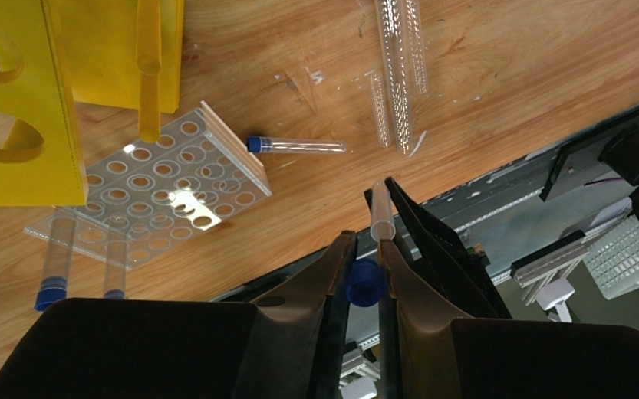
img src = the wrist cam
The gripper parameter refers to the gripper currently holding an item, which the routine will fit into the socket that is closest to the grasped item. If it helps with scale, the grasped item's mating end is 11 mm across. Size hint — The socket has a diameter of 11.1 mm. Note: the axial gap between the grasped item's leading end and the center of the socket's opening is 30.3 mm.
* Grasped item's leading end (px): [365, 267]
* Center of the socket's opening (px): [382, 231]
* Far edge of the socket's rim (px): [382, 241]
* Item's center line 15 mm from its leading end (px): [363, 290]
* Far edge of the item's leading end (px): [365, 278]
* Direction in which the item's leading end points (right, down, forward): [0.02, -0.39, 0.92]
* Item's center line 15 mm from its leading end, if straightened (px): [364, 289]
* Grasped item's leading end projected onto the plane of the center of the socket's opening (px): [367, 234]

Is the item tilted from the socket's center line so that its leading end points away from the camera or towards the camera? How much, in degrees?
Towards, 2 degrees

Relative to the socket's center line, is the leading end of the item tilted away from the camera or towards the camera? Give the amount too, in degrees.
Towards, 2 degrees

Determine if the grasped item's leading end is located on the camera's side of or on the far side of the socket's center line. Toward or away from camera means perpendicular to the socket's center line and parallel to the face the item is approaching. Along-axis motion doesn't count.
Far side

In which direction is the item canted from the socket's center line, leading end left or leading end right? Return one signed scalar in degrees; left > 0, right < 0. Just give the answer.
-1
